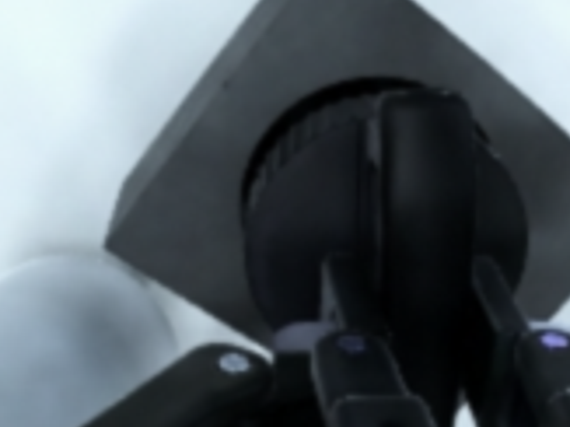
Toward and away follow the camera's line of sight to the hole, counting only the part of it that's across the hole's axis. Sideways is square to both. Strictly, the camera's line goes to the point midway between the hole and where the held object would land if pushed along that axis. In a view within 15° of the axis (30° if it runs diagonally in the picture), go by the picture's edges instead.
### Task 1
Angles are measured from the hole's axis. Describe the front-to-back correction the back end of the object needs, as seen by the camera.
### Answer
Leaning away from the camera

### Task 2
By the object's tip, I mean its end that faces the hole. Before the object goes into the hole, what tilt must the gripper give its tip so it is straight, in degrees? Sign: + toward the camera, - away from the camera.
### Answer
+2°

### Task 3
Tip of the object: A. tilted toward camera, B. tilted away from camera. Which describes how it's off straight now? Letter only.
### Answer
B
